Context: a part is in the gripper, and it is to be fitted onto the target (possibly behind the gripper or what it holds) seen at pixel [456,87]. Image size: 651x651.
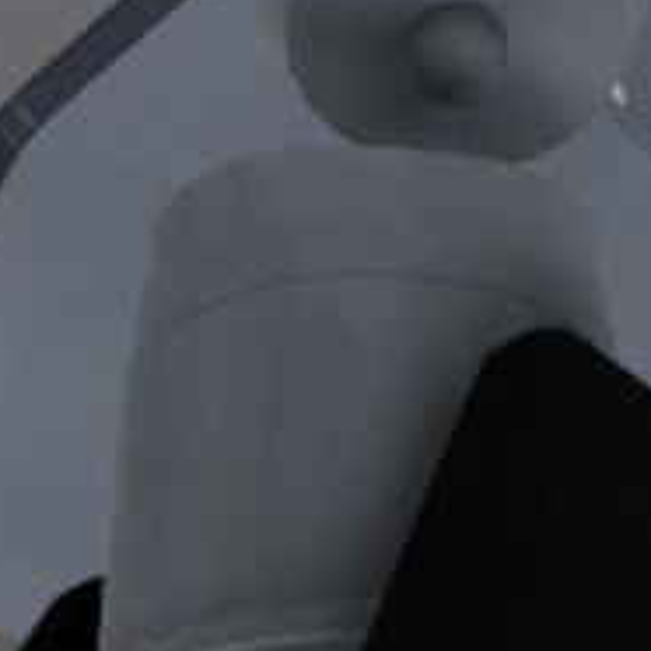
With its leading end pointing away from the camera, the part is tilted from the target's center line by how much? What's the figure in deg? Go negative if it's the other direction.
-7
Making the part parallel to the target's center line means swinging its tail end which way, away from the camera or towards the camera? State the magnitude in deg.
7° towards
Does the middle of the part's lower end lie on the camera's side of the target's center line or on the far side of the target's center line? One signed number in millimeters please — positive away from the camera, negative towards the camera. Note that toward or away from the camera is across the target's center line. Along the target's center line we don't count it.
0.4
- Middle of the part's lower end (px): (372, 302)
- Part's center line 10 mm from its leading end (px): (372, 471)
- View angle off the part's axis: 52°
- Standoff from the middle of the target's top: 16.1 mm
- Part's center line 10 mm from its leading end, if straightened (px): (365, 455)
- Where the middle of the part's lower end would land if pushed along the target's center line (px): (380, 91)
